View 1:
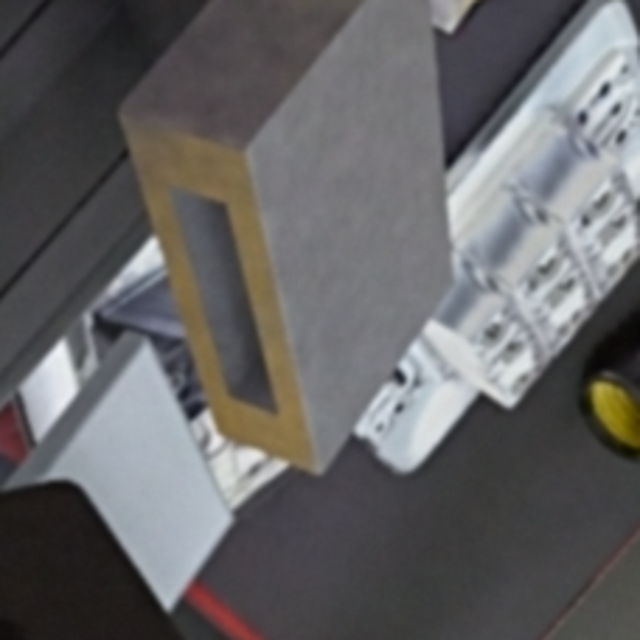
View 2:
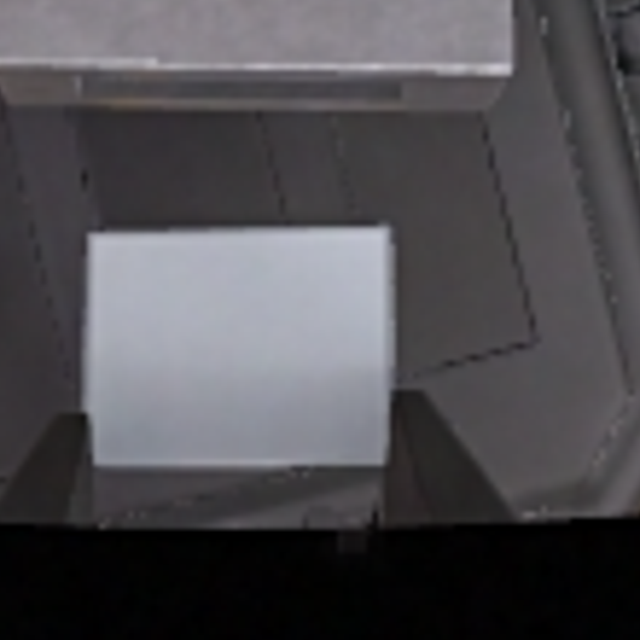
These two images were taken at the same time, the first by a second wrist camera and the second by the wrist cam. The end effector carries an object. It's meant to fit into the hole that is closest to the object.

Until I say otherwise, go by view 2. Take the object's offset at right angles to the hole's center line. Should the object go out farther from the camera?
Yes
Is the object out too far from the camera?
No
